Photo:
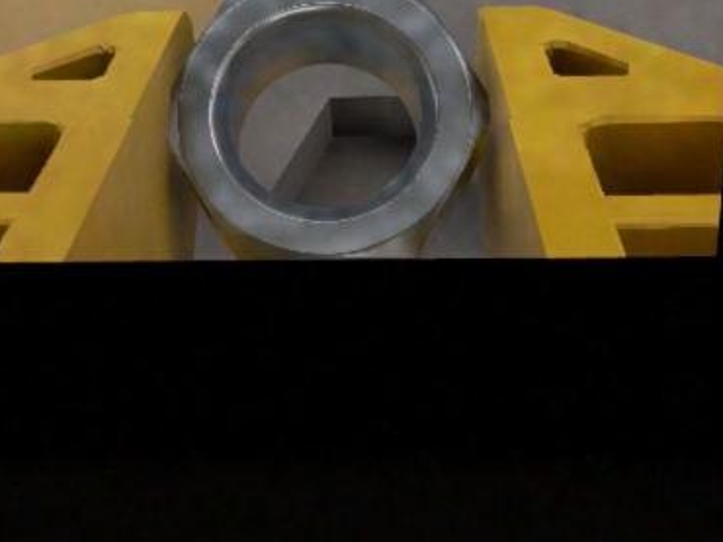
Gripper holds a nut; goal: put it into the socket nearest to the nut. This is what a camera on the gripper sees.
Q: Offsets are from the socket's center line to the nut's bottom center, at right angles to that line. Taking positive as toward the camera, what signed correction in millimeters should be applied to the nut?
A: -9 mm
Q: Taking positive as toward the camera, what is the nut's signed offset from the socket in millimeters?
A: +9 mm
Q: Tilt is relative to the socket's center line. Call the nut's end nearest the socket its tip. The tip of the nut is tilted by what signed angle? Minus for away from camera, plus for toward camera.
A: -10°
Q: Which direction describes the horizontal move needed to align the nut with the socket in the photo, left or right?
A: Right
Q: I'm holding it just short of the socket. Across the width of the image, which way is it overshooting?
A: To the left.
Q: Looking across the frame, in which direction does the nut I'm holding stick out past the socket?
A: To the left.
